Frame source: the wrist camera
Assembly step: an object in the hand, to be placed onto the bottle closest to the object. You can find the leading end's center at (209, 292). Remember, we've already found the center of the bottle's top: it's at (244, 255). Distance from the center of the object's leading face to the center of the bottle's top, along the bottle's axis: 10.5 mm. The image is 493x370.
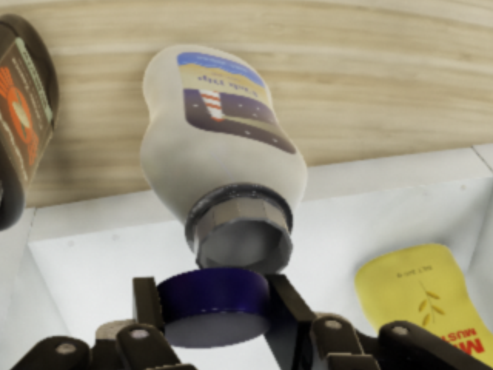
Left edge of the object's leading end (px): (151, 299)
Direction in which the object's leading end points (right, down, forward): [-0.03, -0.87, 0.48]
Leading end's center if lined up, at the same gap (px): (249, 277)
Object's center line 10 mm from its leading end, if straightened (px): (212, 315)

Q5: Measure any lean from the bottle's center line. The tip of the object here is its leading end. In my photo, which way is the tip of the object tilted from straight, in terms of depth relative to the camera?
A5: Toward the camera

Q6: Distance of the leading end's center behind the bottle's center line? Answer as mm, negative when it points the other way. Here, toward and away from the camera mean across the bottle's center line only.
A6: 4.6

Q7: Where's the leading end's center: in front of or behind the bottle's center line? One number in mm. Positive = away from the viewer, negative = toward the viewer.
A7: 4.6

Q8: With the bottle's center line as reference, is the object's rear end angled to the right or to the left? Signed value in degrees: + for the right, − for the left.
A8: -2
